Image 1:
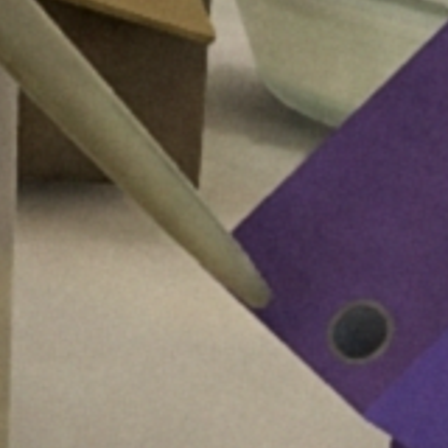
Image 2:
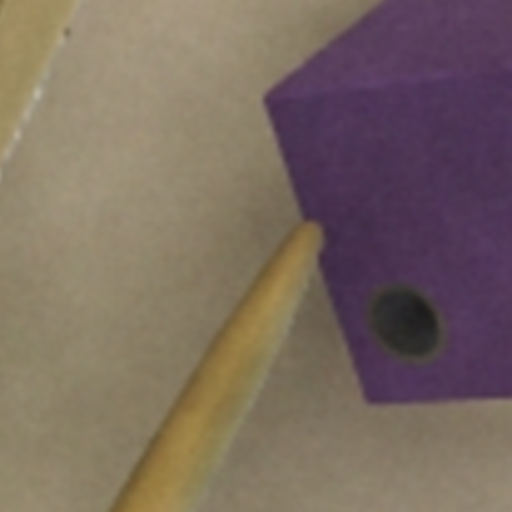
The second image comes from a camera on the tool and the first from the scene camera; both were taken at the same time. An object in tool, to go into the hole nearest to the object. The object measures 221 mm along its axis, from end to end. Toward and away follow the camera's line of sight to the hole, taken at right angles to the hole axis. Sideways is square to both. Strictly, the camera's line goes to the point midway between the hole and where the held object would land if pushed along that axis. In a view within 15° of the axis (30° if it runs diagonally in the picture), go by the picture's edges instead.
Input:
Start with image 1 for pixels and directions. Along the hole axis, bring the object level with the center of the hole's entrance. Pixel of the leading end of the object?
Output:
[272, 307]
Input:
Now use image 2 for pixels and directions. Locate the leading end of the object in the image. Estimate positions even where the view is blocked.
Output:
[311, 231]
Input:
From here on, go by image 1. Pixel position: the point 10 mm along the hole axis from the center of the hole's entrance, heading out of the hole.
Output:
[298, 285]
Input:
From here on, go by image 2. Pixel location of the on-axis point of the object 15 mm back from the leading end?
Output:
[240, 356]
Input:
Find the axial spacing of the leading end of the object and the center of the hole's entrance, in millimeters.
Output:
2
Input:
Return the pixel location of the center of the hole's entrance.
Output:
[406, 323]
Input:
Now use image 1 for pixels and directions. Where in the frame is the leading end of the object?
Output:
[260, 298]
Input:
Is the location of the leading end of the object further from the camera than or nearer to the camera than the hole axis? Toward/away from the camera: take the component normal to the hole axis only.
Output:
further
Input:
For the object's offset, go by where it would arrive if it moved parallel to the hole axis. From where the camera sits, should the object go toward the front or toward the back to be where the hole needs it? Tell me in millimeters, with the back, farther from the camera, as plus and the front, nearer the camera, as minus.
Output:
-9 mm
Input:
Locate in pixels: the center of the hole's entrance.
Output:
[360, 332]
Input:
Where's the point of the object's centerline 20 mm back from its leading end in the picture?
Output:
[162, 191]
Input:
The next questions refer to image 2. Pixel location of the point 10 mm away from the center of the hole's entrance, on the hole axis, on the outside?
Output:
[339, 391]
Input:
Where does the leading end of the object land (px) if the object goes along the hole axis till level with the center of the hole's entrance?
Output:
[324, 219]
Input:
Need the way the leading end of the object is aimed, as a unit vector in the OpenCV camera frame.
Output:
[0.27, -0.53, 0.80]
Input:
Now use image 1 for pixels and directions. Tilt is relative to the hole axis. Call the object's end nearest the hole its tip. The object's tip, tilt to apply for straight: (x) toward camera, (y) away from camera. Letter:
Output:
x
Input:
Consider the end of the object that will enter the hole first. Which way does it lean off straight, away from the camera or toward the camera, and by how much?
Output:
Away from the camera, 9°
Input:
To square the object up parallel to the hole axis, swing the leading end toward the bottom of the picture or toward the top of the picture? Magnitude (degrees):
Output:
7 degrees up
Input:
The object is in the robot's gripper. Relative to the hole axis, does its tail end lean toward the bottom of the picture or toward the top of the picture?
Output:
up
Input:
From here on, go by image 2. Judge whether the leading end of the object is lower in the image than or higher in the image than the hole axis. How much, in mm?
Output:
9 mm higher
